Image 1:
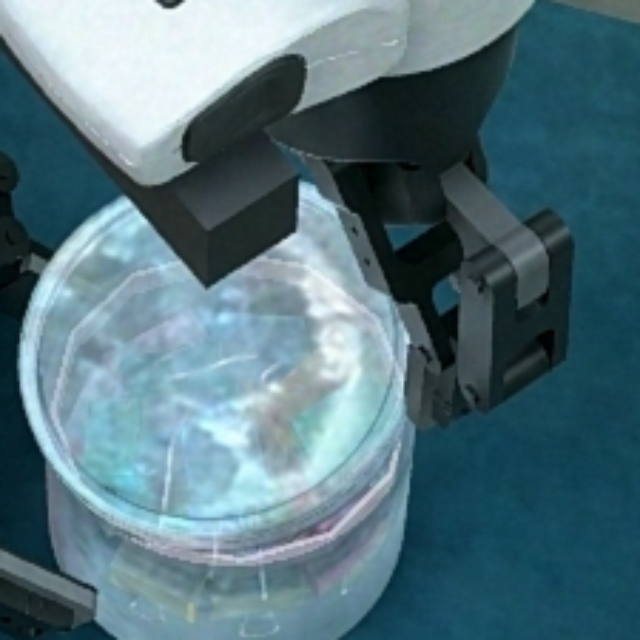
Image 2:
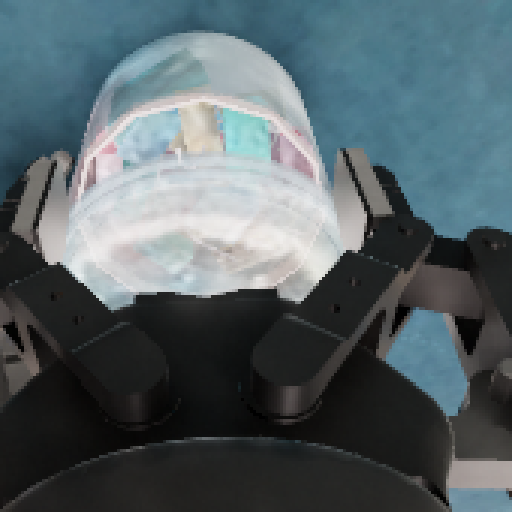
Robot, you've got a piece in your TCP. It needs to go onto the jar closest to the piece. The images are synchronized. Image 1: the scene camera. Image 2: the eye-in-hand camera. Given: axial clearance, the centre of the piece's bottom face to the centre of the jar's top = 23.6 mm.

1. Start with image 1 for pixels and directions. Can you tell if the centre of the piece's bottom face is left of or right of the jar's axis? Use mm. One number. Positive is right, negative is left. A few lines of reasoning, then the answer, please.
Leading end at (222, 366), jar at (230, 402)
Gap along the axis ≈ 23.6 mm
Pushed straight on, it lands at (220, 411)
Its miss has a component of 9.0 px left
Scale that way ≈ 3.85 px/mm
Offset = 9.0 / 3.85 = 2.3 mm
Final answer: -2.3
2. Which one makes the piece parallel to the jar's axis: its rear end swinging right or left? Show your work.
Leading end at (222, 366)
10 mm back along its center line: (216, 351)
If it were straight, that would be at (222, 346)
The difference has a component of 5.8 px left
At about 3.95 px/mm, that's 5.8 / 3.95 = 1.5 mm
Its rear end leans asin(1.5 / 10) = 9° that way, so its leading end points right
Final answer: right
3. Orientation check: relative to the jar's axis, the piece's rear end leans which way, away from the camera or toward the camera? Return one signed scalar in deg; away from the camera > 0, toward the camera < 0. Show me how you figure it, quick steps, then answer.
Leading end at (222, 366)
10 mm back along its center line: (216, 351)
If it were straight, that would be at (222, 346)
The difference has a component of 4.9 px toward the camera
At about 3.41 px/mm, that's 4.9 / 3.41 = 1.4 mm
Its rear end leans asin(1.4 / 10) = 8° that way, so its leading end points away from the camera
Final answer: -8
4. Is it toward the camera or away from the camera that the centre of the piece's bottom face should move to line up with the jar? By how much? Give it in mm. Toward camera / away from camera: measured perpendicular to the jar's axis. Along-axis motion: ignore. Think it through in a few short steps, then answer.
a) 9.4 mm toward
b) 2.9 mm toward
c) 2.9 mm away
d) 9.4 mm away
Image 1: leading end at (222, 366), jar at (230, 402)
Image 2: leading end at (204, 264), jar at (200, 217)
Let g be the gap along the axis, d the offset away from image 1's camera, and s the offset to the right in image 1
s ≈ -2.3 mm
In image 1 it looks 9.1 mm out along the axis: 0.49 g + 0.87 d = 9.1
In image 2 it looks 16.2 mm out along the axis: 0.56 g - 0.5 d - 0.66 s = 16.2
Solving: g = 23.7 mm, d = -2.9 mm
Final answer: c
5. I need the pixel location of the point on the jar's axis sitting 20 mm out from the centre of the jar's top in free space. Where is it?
(231, 363)
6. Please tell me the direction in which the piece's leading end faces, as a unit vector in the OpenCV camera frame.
[0.13, 0.39, 0.91]
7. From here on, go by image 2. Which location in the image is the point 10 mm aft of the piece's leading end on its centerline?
(205, 287)
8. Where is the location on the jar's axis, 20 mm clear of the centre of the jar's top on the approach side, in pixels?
(201, 250)
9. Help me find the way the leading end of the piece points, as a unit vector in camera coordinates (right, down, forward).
[-0.05, -0.77, 0.63]
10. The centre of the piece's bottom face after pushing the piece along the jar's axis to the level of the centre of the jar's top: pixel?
(203, 225)
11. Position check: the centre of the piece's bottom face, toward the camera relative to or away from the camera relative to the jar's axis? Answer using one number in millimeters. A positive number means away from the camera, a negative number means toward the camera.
3.7
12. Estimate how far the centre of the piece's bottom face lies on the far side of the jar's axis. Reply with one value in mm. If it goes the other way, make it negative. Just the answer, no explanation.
3.7
